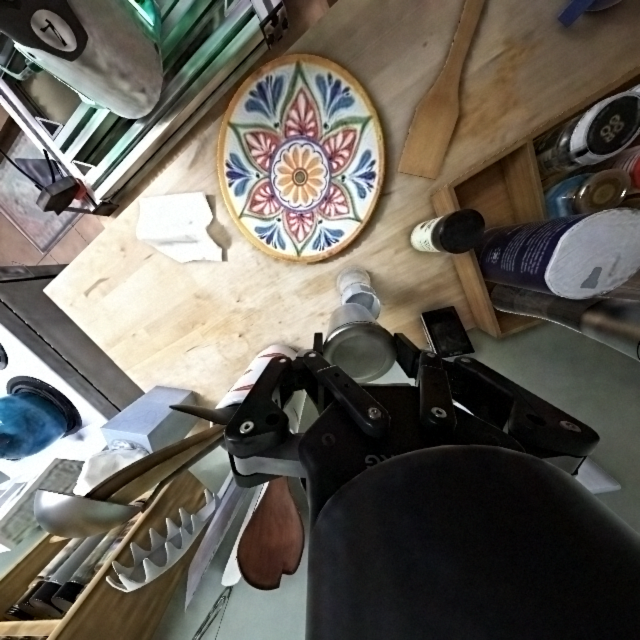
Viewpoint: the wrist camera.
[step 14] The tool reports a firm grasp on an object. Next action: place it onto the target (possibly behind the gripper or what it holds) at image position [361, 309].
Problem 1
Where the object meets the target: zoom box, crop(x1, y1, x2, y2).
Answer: crop(320, 260, 420, 360)
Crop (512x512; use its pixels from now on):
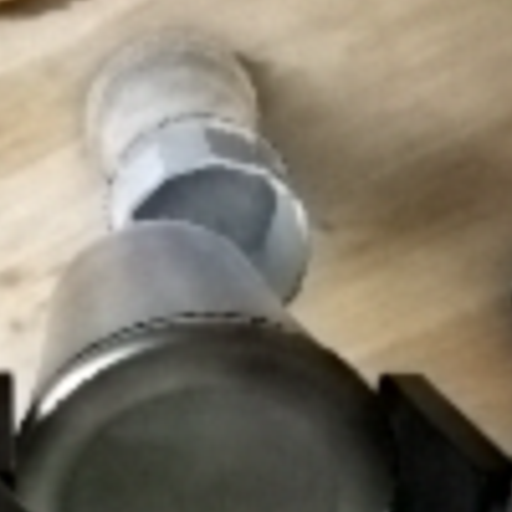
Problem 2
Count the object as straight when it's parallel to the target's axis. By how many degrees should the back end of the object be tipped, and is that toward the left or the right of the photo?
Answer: 3°, toward the left.
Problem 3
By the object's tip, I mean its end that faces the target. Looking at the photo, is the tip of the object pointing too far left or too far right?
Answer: It's pointing too far left.
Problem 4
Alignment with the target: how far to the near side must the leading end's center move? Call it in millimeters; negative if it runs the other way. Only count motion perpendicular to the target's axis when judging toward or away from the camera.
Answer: 10.4
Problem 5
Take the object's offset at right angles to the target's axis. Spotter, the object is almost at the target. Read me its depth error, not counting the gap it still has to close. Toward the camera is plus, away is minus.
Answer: -10.4 mm
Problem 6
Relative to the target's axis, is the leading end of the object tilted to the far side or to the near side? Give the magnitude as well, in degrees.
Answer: 9° to the near side
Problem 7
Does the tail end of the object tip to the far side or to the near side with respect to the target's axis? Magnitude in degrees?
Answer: 9° to the far side
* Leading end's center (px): (154, 317)
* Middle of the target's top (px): (213, 253)
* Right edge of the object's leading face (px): (262, 292)
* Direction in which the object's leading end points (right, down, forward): [0.02, -0.48, 0.88]
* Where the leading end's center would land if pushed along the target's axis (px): (153, 310)
